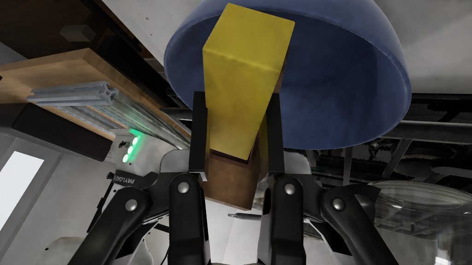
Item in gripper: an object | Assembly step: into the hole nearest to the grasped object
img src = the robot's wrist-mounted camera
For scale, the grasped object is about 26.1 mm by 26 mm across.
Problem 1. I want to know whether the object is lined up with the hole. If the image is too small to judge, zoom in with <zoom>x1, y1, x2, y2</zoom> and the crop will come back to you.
<zoom>120, 0, 340, 220</zoom>
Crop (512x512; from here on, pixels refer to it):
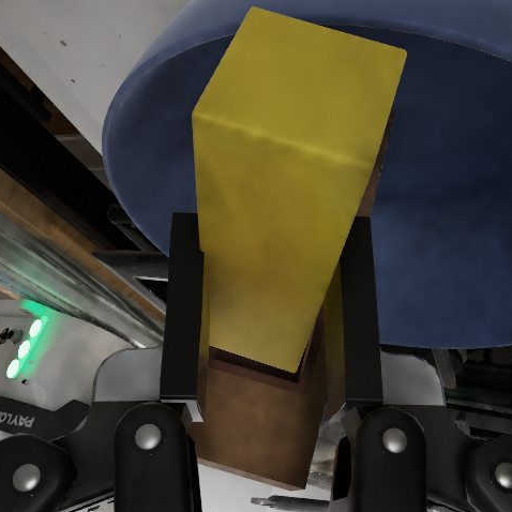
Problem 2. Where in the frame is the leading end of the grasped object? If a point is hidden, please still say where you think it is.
(264,318)
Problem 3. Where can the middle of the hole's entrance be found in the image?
(268,329)
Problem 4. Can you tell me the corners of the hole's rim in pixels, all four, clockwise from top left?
(238,277), (321,301), (299,384), (211,358)
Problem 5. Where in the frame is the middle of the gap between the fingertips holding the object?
(269,241)
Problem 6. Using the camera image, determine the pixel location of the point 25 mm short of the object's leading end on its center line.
(272,273)
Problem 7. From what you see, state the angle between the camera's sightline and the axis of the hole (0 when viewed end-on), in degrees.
18.5
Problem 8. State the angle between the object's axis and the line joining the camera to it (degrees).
26.2
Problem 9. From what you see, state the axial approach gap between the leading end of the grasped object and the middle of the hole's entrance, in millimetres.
14.8
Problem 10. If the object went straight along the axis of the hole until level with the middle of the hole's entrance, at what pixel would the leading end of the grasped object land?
(261,334)
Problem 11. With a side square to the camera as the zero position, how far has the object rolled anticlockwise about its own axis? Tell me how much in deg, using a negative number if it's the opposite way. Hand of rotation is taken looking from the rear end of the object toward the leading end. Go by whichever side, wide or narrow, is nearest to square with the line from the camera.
-9.0
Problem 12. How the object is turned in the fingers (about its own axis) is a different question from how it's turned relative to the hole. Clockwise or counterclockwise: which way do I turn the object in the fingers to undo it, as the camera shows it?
counterclockwise
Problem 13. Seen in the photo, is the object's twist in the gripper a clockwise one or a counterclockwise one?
It's a clockwise twist.
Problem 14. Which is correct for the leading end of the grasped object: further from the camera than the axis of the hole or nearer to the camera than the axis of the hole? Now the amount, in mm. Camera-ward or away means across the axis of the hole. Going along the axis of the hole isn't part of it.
2.3 mm nearer
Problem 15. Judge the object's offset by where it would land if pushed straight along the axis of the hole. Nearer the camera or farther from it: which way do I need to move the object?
Farther from it.
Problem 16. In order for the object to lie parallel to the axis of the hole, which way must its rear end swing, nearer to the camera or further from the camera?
nearer
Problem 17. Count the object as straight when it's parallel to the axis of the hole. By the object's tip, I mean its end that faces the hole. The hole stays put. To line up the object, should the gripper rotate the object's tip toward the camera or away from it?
Rotate the tip 6.7° away from the camera.
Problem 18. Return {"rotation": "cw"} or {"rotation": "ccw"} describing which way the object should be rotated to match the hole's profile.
{"rotation": "ccw"}
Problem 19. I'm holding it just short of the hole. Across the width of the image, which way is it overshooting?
To the left.
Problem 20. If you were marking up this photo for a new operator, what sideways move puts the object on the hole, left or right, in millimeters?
Right, 1.7 mm
